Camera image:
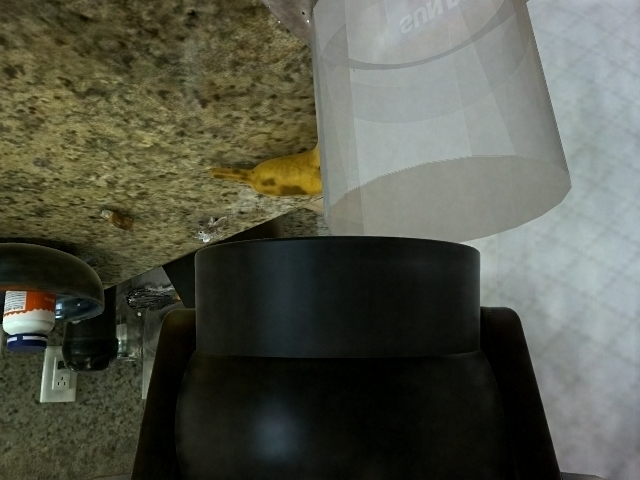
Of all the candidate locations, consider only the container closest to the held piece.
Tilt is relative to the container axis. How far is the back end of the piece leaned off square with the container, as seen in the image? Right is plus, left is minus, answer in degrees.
-5.6°
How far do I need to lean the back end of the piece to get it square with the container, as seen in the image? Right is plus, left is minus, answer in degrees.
5.6°
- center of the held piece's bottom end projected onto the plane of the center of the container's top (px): (333, 221)
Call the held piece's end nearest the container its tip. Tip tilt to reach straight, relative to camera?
9.4° away from the camera.
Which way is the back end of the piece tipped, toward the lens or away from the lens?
Away from the lens
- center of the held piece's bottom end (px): (336, 256)
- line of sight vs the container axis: 70.0 deg
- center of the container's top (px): (442, 212)
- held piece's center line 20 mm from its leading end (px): (337, 374)
